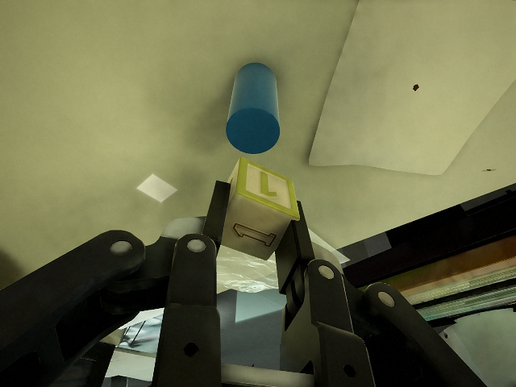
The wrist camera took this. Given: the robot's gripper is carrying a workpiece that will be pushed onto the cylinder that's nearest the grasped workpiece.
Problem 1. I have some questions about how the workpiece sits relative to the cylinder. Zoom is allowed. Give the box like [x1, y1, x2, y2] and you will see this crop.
[140, 40, 380, 280]
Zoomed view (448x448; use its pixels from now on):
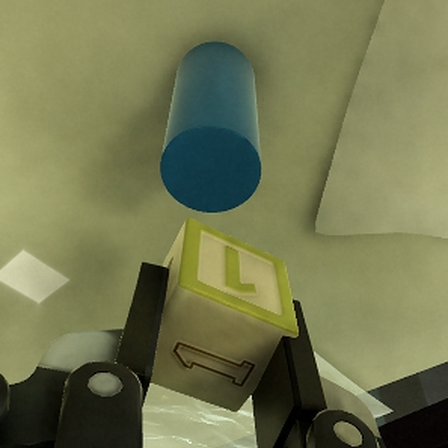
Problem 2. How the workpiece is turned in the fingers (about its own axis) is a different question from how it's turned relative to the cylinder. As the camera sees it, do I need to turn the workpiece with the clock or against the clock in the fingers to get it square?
against
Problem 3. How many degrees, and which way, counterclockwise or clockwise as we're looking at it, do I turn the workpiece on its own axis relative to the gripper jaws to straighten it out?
10 degrees counterclockwise
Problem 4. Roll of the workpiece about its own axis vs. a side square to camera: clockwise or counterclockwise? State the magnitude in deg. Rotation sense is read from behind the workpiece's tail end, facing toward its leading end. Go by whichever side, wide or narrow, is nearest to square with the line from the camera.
clockwise, 24 deg
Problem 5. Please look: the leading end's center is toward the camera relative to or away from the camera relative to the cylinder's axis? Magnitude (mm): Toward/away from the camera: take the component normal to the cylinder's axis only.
away, 18.5 mm
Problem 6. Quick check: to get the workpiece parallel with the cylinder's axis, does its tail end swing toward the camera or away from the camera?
away
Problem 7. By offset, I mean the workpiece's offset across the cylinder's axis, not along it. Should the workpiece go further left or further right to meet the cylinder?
left
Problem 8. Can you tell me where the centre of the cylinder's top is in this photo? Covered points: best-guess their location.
[210, 173]
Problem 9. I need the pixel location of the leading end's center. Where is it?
[213, 280]
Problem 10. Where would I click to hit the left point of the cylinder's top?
[159, 171]
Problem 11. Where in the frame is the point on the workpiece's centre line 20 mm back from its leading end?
[211, 328]
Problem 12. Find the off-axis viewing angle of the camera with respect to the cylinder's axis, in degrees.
34 deg
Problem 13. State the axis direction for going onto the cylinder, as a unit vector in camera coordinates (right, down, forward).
[0.01, -0.73, 0.68]
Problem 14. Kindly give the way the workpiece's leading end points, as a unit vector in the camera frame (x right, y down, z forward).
[0.01, -0.59, 0.80]
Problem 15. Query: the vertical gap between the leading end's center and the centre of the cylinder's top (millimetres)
24.1 mm
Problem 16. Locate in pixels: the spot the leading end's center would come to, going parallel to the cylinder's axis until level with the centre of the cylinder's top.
[215, 224]
